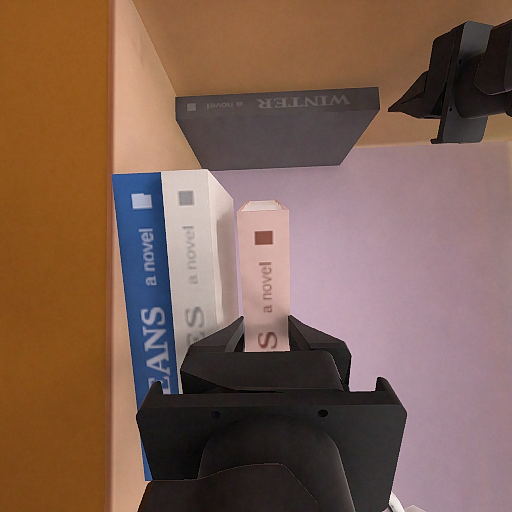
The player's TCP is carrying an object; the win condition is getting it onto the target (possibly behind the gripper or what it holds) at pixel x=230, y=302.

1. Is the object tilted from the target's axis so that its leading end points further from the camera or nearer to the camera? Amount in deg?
1 degree further
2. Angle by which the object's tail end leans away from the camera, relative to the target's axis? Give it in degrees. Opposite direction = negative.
-1
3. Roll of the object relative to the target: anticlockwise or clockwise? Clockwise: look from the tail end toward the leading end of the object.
anticlockwise
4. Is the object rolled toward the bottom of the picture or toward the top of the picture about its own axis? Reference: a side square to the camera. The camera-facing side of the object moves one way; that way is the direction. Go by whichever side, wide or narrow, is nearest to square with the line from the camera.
down
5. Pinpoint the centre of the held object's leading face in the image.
(249, 310)
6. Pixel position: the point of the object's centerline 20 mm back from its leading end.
(267, 309)
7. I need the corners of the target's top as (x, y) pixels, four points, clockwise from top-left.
(207, 168), (233, 198), (241, 364), (226, 483)
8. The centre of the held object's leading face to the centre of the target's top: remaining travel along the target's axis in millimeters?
19 mm
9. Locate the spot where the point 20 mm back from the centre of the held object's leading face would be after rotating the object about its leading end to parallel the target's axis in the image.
(267, 309)
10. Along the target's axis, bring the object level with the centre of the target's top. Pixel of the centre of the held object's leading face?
(233, 310)
